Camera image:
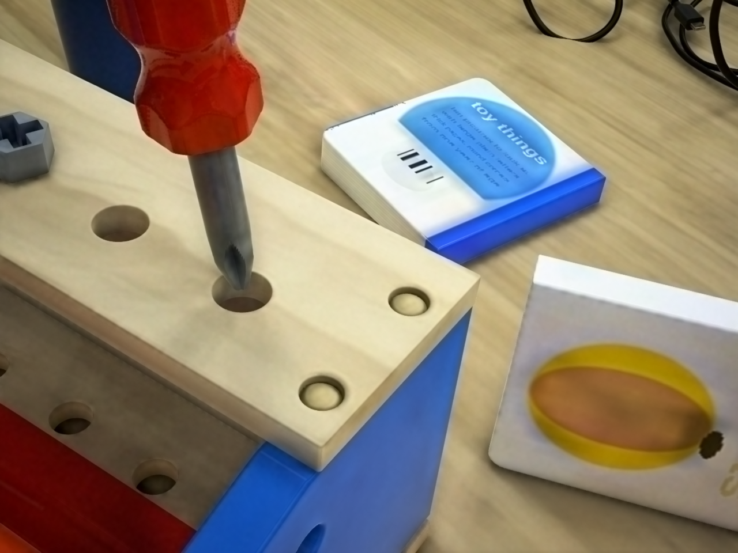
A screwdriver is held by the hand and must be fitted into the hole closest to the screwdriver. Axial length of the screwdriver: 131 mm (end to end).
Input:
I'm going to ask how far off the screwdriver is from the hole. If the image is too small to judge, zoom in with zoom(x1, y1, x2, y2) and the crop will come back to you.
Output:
zoom(140, 170, 330, 360)
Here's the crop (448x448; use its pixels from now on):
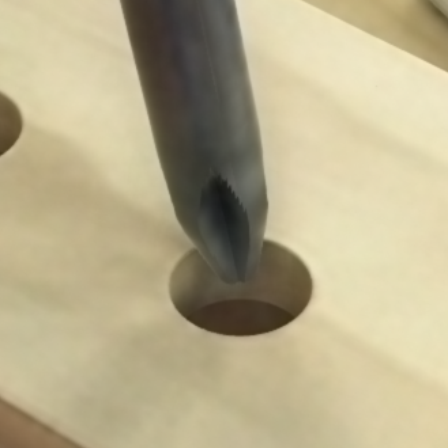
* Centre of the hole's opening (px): (240, 284)
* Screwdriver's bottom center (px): (237, 271)
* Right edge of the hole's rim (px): (312, 284)
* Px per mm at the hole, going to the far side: 6.6
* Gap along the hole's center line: 0.24 cm
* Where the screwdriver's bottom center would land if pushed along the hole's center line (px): (237, 288)
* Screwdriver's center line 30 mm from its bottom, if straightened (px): (237, 42)
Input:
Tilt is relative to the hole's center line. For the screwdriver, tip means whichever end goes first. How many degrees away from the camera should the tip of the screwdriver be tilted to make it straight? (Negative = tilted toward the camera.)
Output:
-5°
